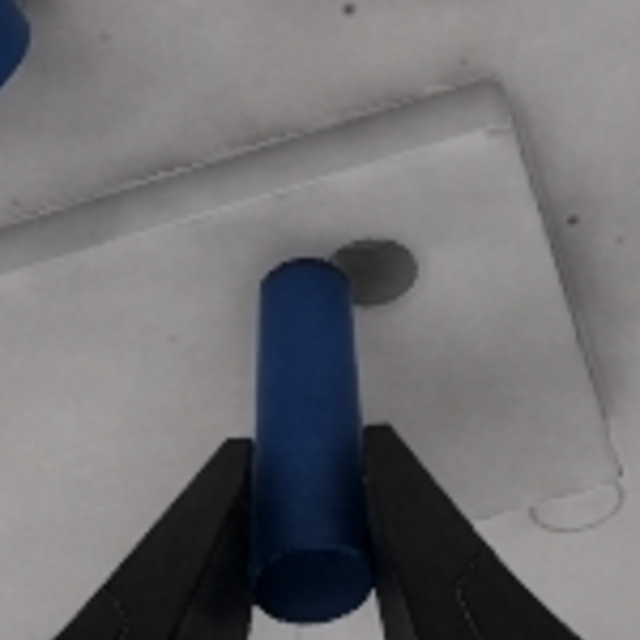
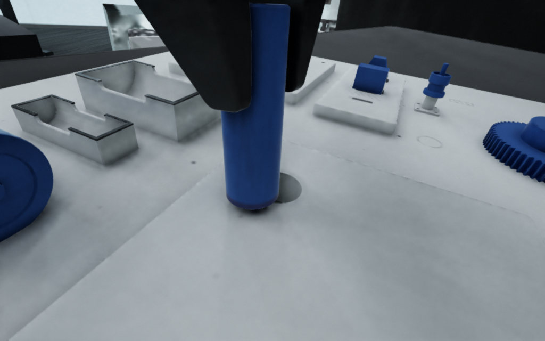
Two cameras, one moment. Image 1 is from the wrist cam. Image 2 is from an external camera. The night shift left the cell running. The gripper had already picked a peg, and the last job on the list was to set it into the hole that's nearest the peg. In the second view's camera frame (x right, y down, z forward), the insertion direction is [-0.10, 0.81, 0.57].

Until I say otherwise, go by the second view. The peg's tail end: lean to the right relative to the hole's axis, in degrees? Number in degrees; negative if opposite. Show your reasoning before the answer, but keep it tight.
Leading end at (252, 193)
50 mm back along its center line: (253, 3)
If it were straight, that would be at (265, 5)
The difference has a component of 13.6 px to the left
At about 4.84 px/mm, that's 13.6 / 4.84 = 2.8 mm
Its tail end leans asin(2.8 / 50) = 3° that way, so its leading end points to the right
So: -3
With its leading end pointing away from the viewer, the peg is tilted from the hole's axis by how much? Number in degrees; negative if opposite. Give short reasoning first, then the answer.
If it were straight, the peg would be seen about 50° from end-on
It's seen about 53° from end-on
Its tail end leans 53 - 50 = 3° away from the viewer, so its leading end points toward the viewer
So: -3
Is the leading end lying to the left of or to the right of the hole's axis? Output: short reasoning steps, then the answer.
Leading end at (252, 193), hole at (277, 186)
Gap along the axis ≈ 3.0 mm
Pushed straight in, it lands at (252, 200)
Its miss has a component of 23.4 px to the left
Scale that way ≈ 3.06 px/mm
Offset = 23.4 / 3.06 = 7.6 mm
So: left
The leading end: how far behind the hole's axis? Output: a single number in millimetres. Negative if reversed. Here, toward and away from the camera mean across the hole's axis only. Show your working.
The second view: leading end at (252, 193), hole at (277, 186)
The first view: leading end at (304, 291), hole at (370, 274)
Let g be the gap along the axis, d the offset away from the second view's camera, and s the offset to the right in the second view
s ≈ -7.7 mm
In the second view it looks -3.3 mm out along the axis: 0.79 g + 0.62 d + 0.03 s = -3.3
In the first view it looks 1.5 mm out along the axis: 0.75 g - 0.39 d + 0.54 s = 1.5
Solving: g = 3.0 mm, d = -8.8 mm
So: -8.8
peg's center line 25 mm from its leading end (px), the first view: (308, 416)
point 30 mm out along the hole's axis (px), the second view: (288, 101)
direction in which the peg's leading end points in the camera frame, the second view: [-0.04, 0.85, 0.53]
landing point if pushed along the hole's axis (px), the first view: (304, 277)
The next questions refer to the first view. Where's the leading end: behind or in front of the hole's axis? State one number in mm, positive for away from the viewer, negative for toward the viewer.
-0.6
